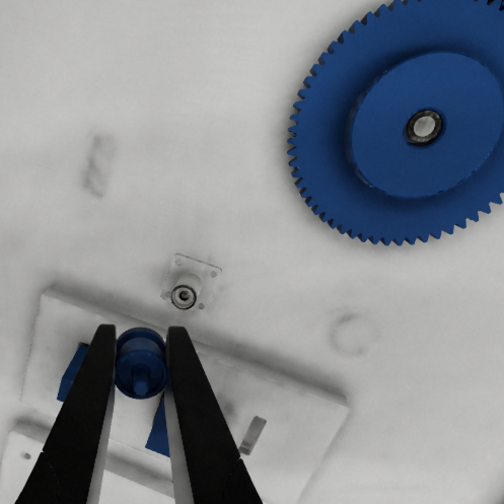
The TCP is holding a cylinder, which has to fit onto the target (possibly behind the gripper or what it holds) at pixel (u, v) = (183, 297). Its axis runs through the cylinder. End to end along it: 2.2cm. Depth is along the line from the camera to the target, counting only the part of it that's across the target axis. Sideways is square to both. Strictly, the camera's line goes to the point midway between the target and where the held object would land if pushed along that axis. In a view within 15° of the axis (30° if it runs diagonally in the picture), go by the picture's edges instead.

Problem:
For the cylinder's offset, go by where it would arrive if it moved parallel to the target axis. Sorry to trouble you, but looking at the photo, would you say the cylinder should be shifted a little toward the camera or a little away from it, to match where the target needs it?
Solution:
toward
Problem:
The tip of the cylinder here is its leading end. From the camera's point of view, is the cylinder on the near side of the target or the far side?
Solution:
The far side.
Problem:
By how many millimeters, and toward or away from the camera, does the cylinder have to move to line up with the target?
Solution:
7.6 mm toward the camera.
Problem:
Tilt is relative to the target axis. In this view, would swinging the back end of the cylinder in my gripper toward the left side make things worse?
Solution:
No
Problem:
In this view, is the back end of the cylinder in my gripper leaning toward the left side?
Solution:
No
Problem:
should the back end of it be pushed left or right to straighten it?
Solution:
left
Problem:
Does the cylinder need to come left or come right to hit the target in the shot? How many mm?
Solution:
Right, 3.5 mm
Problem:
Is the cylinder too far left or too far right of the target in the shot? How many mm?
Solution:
Left, 3.5 mm
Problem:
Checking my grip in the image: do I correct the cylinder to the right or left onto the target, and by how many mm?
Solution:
Right, 3.5 mm
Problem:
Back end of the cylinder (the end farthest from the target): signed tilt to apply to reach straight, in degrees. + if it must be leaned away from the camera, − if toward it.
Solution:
8.1°
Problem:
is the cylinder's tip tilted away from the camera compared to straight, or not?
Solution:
yes
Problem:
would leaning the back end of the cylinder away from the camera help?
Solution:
yes
